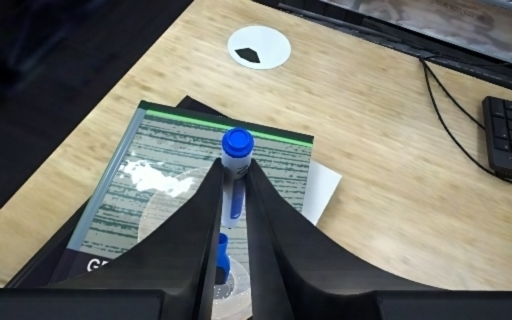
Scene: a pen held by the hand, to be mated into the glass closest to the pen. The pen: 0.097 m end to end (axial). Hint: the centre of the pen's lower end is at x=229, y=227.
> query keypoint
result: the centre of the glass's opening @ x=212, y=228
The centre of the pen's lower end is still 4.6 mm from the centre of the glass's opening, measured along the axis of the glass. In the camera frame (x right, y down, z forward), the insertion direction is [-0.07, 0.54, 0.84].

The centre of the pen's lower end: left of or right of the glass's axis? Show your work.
Leading end at x=229, y=227, glass at x=212, y=228
Gap along the axis ≈ 4.6 mm
Pushed straight in, it lands at x=229, y=230
Its miss has a component of 16.8 px right
Scale that way ≈ 1.86 px/mm
Offset = 16.8 / 1.86 = 9.0 mm
So: Right
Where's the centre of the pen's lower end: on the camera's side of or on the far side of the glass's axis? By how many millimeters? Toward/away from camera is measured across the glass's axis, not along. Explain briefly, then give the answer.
Leading end at x=229, y=227, glass at x=212, y=228
Gap along the axis ≈ 4.6 mm
Pushed straight in, it lands at x=229, y=230
Its miss has a component of 2.8 px towards the camera
Scale that way ≈ 1.74 px/mm
Offset = 2.8 / 1.74 = 1.6 mm
So: 1.6 mm to the camera's side
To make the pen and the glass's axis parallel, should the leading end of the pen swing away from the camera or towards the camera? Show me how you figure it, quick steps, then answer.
Leading end at x=229, y=227
50 mm back along its center line: x=233, y=192
If it were straight, that would be at x=230, y=180
The difference has a component of 11.3 px towards the camera
At about 2.1 px/mm, that's 11.3 / 2.1 = 5.4 mm
Its upper end leans asin(5.4 / 50) = 6° that way, so its leading end points away from the camera
So: Towards
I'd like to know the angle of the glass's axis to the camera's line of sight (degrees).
23
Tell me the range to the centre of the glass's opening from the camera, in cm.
21.6 cm
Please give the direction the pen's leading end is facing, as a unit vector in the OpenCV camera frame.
[-0.09, 0.44, 0.89]
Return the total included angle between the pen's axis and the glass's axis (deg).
6
